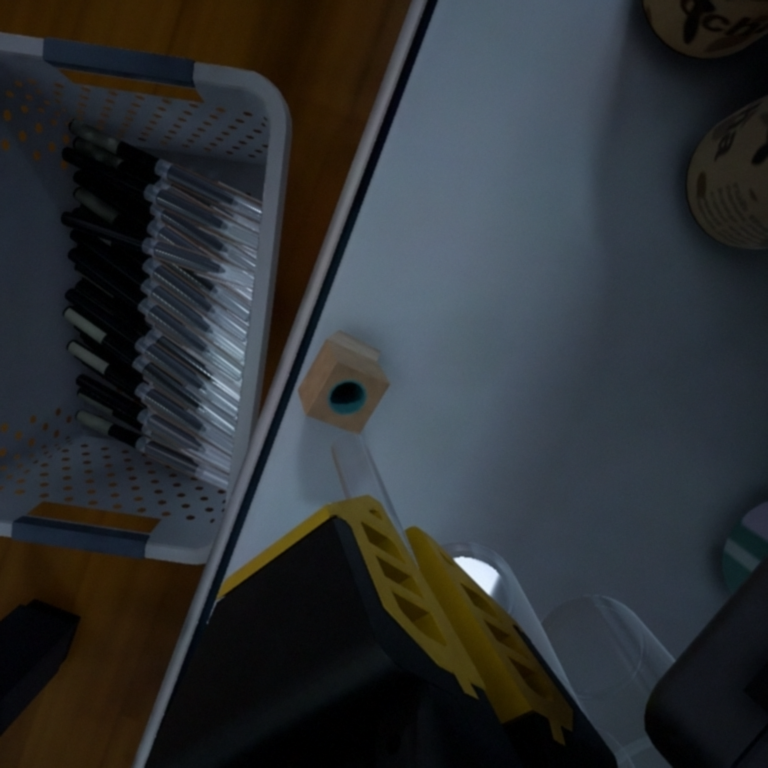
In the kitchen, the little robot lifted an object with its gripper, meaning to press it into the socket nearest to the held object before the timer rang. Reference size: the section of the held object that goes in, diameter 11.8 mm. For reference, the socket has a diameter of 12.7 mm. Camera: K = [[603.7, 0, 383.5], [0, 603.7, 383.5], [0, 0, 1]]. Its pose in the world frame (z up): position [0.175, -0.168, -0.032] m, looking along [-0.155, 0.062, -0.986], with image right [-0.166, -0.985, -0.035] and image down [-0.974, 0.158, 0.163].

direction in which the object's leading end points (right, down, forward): [-0.23, -0.40, 0.89]
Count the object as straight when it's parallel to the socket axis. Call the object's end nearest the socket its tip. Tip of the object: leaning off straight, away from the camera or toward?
Away
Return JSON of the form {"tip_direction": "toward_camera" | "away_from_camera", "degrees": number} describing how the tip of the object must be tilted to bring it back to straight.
{"tip_direction": "toward_camera", "degrees": 4}
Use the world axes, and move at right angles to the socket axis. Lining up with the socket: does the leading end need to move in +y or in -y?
-y
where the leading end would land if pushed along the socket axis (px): [332, 405]
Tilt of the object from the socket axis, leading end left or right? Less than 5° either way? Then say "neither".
neither
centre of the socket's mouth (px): [347, 397]
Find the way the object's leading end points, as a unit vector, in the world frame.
[0.29, 0.22, -0.93]
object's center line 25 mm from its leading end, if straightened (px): [366, 491]
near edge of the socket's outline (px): [341, 383]
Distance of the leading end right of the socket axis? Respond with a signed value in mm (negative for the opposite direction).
-6
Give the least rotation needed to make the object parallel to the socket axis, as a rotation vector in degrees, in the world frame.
[1, -4, -1]
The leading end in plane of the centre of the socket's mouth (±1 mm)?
no
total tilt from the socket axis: 4°
